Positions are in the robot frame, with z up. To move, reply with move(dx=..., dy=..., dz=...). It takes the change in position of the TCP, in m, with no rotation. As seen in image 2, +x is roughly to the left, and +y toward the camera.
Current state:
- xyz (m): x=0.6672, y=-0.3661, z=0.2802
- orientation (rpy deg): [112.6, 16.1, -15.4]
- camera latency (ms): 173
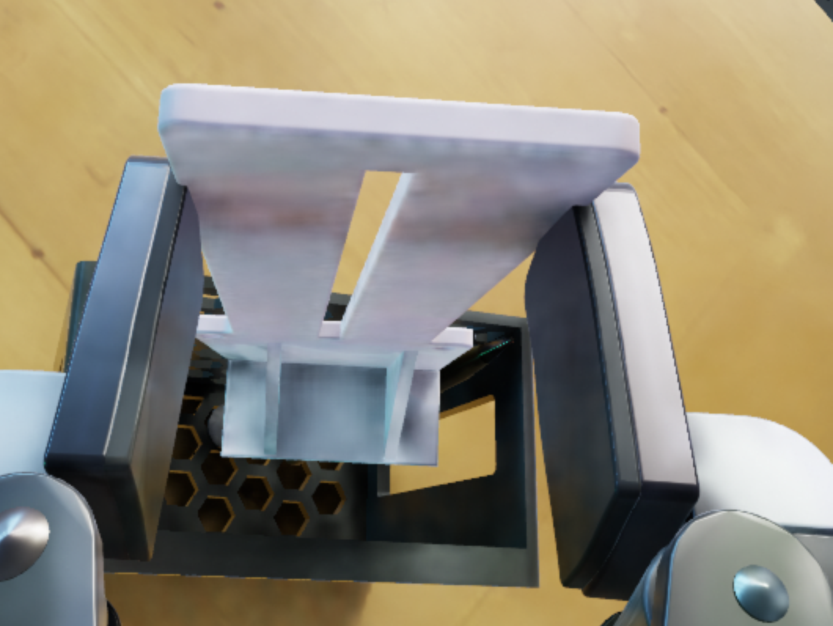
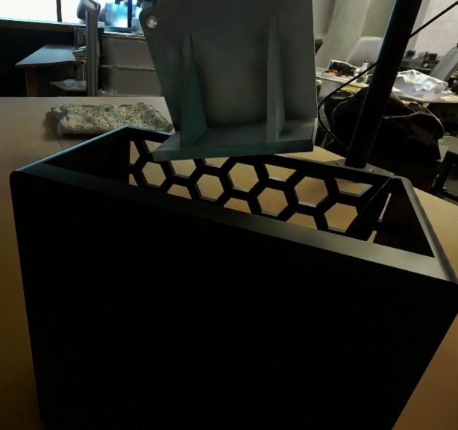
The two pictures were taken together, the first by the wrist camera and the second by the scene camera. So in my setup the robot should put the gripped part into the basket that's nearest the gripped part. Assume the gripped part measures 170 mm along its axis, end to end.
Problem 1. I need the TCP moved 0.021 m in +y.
move(dx=0.0000, dy=0.0210, dz=0.0000)
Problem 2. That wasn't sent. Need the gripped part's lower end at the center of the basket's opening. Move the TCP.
move(dx=0.0001, dy=0.0009, dz=-0.0105)
